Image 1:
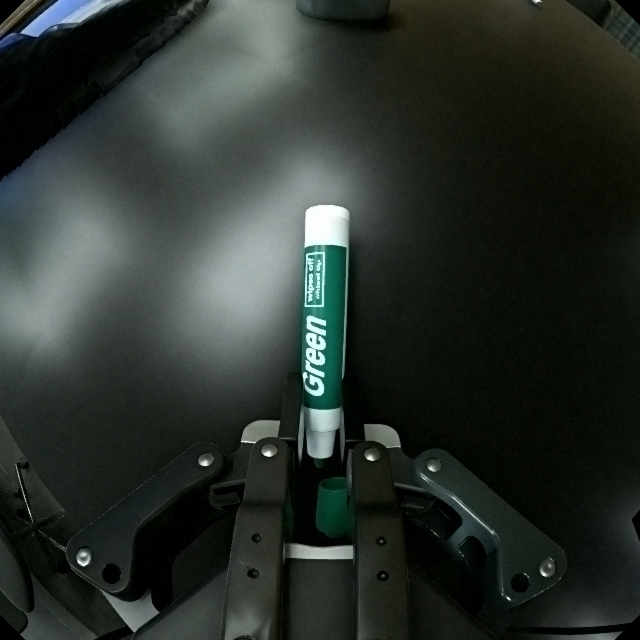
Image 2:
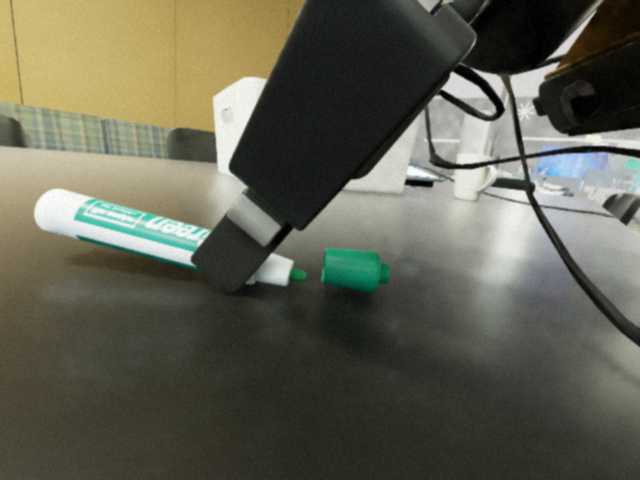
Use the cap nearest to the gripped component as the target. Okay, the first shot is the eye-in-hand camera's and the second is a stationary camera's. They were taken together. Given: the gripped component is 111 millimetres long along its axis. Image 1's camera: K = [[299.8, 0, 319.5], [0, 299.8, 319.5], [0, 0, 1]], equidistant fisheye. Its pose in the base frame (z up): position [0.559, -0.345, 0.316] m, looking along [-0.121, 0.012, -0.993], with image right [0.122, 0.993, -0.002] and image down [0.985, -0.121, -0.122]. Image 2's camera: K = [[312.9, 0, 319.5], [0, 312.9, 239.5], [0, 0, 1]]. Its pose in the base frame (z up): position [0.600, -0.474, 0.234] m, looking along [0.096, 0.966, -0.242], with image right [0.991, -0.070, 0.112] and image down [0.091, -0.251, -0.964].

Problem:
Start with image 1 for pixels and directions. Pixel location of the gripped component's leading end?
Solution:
(319, 467)
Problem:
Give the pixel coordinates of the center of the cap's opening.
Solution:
(337, 483)
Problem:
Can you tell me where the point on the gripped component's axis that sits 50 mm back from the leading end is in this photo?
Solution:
(323, 358)
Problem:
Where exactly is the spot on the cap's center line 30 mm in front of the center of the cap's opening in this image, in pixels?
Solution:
(334, 419)
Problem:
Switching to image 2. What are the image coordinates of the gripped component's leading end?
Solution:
(306, 278)
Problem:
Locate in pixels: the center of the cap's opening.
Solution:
(324, 265)
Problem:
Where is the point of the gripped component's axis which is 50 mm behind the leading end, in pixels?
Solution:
(192, 247)
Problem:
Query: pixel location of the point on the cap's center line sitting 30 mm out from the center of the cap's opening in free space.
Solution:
(255, 258)
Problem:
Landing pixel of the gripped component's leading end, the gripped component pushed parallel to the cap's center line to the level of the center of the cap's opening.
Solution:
(323, 279)
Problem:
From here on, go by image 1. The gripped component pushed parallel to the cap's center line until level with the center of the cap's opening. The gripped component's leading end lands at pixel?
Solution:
(320, 480)
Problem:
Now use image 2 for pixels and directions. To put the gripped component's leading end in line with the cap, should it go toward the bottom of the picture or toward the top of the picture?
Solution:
Up
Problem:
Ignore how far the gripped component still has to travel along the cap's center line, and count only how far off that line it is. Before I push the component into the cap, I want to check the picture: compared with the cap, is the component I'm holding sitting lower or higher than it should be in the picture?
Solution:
lower
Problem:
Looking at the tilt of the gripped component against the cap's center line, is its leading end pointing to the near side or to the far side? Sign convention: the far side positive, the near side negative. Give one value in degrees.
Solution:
-1.3
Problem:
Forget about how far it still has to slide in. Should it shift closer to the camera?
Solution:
No
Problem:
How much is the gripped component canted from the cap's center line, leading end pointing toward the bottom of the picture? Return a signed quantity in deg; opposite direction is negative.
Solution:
8.9
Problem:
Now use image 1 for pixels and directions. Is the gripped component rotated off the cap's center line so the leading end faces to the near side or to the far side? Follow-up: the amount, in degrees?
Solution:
Far side, 7.9 degrees
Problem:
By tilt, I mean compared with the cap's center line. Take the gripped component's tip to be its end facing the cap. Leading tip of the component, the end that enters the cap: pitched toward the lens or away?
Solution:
Away
